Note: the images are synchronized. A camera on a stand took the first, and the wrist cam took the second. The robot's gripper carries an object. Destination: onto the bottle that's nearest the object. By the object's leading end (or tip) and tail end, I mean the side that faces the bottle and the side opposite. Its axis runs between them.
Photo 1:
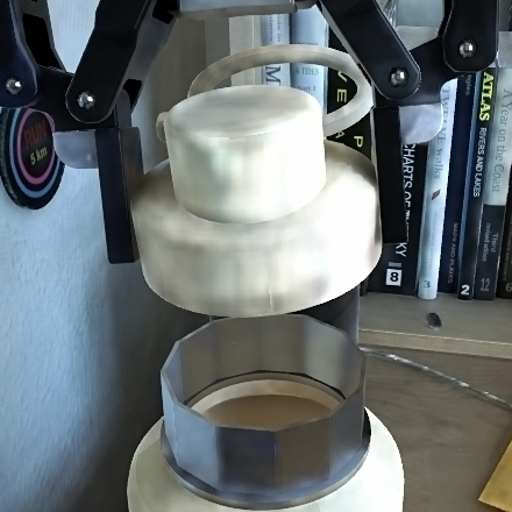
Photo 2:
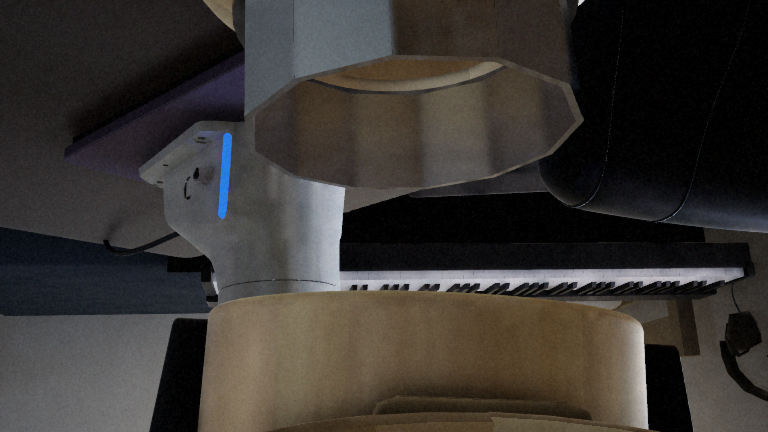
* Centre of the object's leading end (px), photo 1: (263, 252)
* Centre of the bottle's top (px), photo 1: (266, 364)
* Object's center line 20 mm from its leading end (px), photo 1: (256, 191)
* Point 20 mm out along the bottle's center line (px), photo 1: (265, 309)
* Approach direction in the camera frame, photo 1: [-0.02, 0.90, 0.44]
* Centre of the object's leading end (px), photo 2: (422, 321)
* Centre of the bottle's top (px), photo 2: (412, 135)
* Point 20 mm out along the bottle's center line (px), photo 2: (418, 237)
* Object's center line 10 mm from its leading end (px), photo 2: (420, 382)
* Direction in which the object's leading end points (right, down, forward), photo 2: [0.04, -0.97, 0.25]
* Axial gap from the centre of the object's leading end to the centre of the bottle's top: 0.0361 m
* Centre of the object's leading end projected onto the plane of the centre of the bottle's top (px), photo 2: (410, 123)
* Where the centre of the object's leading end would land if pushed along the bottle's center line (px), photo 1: (265, 354)
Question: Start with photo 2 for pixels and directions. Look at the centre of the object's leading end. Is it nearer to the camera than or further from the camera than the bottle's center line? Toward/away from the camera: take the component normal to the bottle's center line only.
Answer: Nearer
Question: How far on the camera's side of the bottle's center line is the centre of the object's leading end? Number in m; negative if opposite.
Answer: 0.0058
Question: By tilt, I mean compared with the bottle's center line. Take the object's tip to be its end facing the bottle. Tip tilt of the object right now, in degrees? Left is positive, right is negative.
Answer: -5°
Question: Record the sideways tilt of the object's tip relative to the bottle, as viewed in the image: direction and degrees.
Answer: Right, 5°
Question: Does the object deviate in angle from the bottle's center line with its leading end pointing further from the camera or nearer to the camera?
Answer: Nearer
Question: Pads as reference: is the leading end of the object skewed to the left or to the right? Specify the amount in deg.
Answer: Left, 1°
